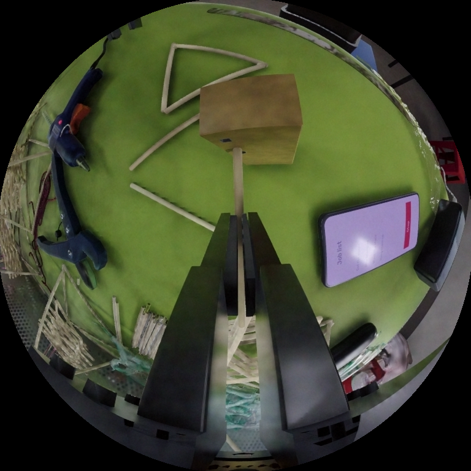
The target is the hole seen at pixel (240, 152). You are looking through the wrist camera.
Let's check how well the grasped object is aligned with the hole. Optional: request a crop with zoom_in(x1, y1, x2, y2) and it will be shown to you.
zoom_in(190, 110, 290, 210)
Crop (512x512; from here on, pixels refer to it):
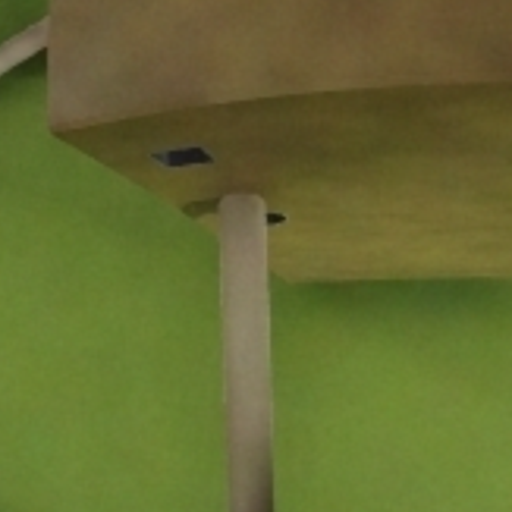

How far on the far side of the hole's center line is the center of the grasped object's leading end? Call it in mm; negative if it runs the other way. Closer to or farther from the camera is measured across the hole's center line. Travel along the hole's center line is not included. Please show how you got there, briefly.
Leading end at [241, 197], hole at [258, 219]
Gap along the axis ≈ 0.2 mm
Pushed straight in, it lands at [241, 195]
Its miss has a component of 24.5 px closer to the camera
Scale that way ≈ 2.56 px/mm
Offset = 24.5 / 2.56 = 9.6 mm
Answer: -9.6

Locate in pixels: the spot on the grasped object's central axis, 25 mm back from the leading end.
[250, 467]

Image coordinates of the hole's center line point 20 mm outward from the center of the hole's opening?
[265, 410]

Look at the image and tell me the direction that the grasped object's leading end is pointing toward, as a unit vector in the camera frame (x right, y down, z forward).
[-0.03, -0.97, -0.23]

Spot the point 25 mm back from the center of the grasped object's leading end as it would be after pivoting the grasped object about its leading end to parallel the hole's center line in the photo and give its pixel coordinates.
[251, 466]
